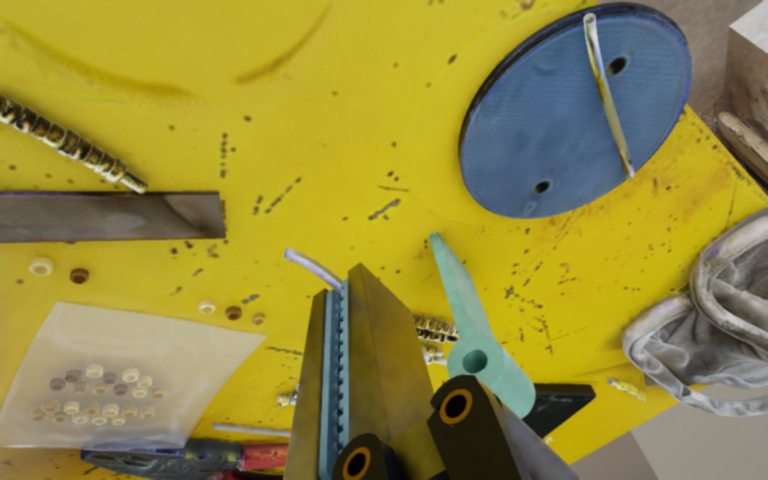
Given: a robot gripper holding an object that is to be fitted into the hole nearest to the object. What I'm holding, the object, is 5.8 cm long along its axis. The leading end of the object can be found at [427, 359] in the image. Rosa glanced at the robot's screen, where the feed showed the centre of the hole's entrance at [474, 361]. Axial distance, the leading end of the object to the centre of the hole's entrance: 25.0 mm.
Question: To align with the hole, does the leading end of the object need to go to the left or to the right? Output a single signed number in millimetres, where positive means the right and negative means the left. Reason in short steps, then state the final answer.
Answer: Leading end at [427, 359], hole at [474, 361]
Gap along the axis ≈ 25.0 mm
Pushed straight in, it lands at [456, 384]
Its miss has a component of 20.1 px to the left
Scale that way ≈ 2.78 px/mm
Offset = 20.1 / 2.78 = 7.2 mm
Answer: 7.2
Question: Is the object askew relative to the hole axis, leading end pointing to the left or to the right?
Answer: right
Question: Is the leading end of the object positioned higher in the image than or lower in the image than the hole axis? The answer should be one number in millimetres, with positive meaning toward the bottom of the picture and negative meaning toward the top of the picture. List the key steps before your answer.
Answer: Leading end at [427, 359], hole at [474, 361]
Gap along the axis ≈ 25.0 mm
Pushed straight in, it lands at [456, 384]
Its miss has a component of 19.3 px toward the bottom of the picture
Scale that way ≈ 2.8 px/mm
Offset = 19.3 / 2.8 = 6.9 mm
Answer: 6.9
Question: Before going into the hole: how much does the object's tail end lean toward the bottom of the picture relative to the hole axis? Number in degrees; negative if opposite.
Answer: -15
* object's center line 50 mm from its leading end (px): [310, 264]
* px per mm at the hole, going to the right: 2.8
